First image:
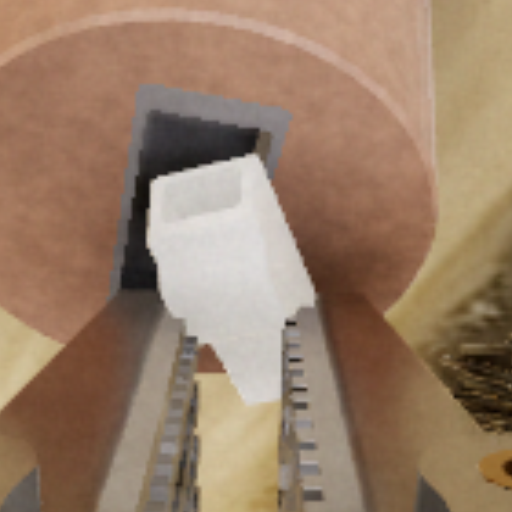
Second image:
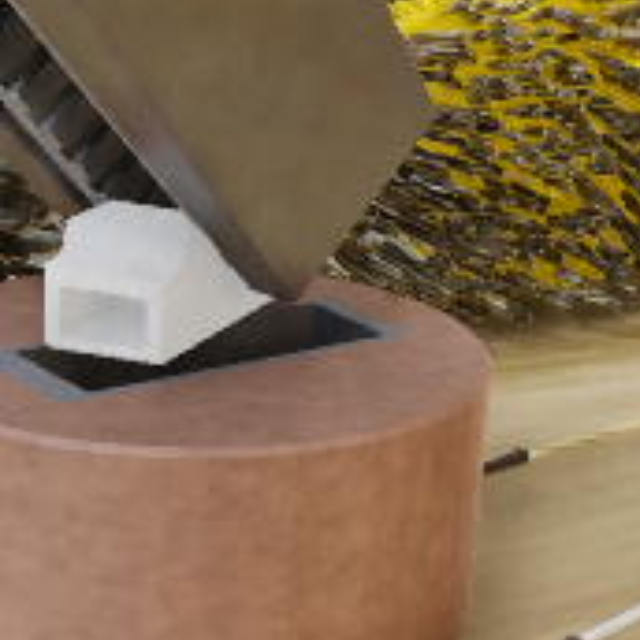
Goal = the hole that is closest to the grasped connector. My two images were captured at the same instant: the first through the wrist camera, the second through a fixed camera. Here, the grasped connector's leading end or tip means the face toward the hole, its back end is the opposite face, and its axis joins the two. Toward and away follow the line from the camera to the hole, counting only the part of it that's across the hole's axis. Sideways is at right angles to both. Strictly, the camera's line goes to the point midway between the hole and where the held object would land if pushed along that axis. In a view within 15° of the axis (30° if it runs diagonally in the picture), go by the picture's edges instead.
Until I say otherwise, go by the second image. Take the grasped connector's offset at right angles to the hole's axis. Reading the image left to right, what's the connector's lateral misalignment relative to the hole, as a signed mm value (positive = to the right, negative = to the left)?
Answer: -2.0 mm
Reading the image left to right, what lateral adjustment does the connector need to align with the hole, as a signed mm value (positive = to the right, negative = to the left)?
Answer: +2.0 mm
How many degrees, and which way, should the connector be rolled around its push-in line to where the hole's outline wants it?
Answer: 30.2° clockwise.
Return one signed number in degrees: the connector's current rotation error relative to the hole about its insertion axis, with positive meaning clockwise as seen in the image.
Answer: -30.2
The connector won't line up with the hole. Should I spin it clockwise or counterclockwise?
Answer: Spin it 30.2° clockwise.
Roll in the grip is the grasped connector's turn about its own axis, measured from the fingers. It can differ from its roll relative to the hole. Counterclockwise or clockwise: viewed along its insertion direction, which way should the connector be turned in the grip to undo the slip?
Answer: It should be turned clockwise in the grip.
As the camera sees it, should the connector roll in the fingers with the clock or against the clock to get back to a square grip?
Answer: with the clock
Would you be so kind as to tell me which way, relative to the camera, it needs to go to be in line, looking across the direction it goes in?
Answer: Toward the camera
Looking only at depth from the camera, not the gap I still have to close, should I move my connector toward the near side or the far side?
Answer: Toward the near side.
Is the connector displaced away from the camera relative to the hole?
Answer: Yes
